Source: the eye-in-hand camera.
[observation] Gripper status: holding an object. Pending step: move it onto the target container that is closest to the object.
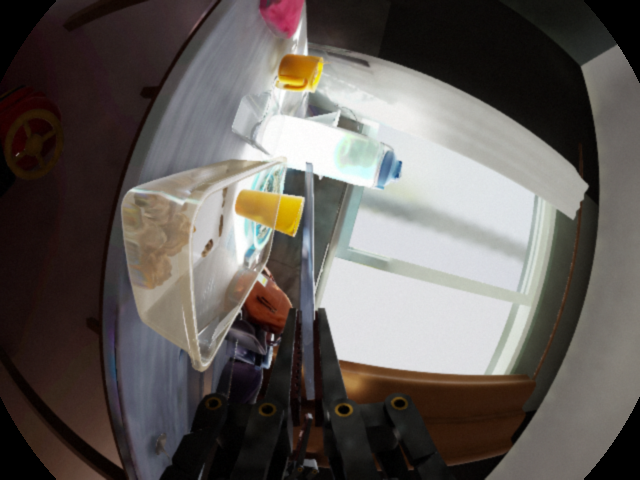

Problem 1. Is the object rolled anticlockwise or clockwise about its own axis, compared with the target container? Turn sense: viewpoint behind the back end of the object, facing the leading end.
anticlockwise

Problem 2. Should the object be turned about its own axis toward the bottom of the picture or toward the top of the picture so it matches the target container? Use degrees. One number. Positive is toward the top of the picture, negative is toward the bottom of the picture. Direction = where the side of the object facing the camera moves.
+14

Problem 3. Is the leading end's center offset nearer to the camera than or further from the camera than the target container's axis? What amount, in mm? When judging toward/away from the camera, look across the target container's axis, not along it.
Hard to tell from this view: somewhere between 8.0 mm nearer and 11.0 mm further. I'd look again from closer, or from another side.

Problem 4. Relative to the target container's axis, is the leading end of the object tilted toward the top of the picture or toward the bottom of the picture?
down

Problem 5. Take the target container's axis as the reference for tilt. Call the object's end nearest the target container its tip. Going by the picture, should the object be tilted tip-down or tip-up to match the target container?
tip-up

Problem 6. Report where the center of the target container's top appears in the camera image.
(249, 244)

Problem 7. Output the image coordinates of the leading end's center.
(304, 271)

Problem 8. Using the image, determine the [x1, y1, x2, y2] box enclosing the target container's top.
[188, 155, 290, 382]

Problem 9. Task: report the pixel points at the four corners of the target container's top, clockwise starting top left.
(188, 193), (290, 155), (269, 259), (201, 382)

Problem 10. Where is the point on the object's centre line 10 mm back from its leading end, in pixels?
(313, 271)

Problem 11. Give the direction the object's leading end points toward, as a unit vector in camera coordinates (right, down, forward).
[-1.00, 0.01, -0.04]

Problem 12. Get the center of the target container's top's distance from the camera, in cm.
28.3 cm

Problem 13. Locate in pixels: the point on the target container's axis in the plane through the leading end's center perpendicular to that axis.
(307, 260)

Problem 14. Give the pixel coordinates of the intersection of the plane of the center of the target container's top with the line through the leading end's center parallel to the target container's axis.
(247, 255)
